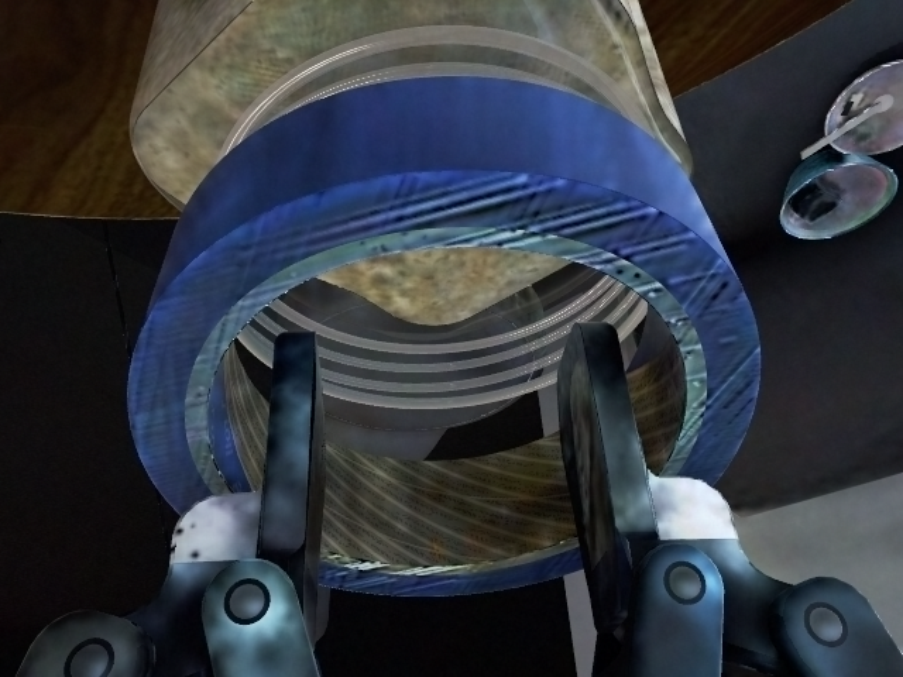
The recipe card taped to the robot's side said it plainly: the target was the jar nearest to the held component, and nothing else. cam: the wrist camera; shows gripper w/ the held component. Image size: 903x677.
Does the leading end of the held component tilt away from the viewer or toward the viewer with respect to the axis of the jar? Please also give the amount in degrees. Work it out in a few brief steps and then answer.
If it were straight, the held component would be seen about 54° from end-on
It's seen about 43° from end-on
Its rear end leans 54 - 43 = 11° toward the viewer, so its leading end points away from the viewer
Answer: 11° away

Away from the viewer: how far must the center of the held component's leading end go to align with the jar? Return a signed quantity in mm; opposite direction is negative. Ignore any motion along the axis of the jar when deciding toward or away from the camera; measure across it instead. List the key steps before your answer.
Leading end at (442, 329), jar at (441, 292)
Gap along the axis ≈ 11.6 mm
Pushed straight on, it lands at (439, 280)
Its miss has a component of 12.9 px toward the viewer
Scale that way ≈ 3.34 px/mm
Offset = 12.9 / 3.34 = 3.9 mm
Answer: 3.9

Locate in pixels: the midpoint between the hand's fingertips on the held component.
(443, 346)

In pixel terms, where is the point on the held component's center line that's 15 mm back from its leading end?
(447, 390)

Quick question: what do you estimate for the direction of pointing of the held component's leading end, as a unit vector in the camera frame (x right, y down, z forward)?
[-0.06, -0.68, 0.73]
